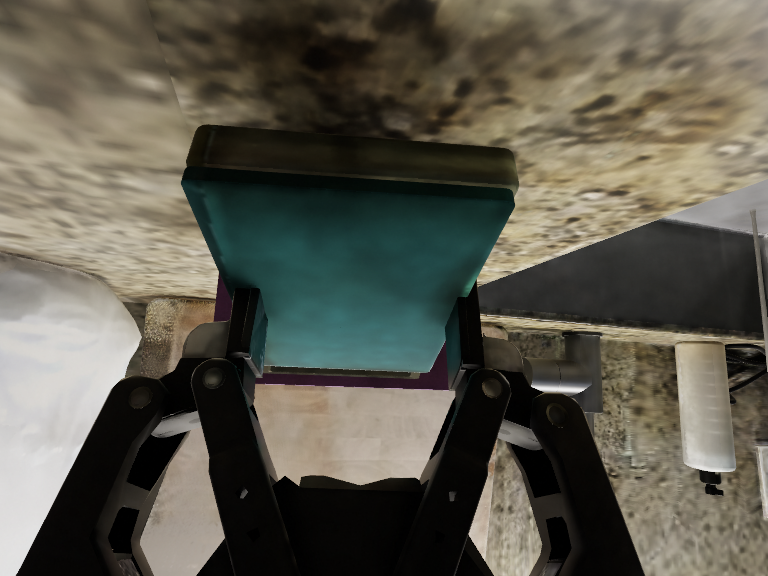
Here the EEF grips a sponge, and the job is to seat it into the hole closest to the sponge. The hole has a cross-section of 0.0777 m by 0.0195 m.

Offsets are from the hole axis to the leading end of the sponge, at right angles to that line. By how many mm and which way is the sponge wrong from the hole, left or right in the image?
1 mm right

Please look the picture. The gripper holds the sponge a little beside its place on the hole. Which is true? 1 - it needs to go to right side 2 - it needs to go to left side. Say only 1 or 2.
2

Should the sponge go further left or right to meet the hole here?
left

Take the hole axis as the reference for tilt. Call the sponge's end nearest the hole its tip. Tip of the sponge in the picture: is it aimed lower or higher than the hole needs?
lower

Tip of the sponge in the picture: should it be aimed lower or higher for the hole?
higher
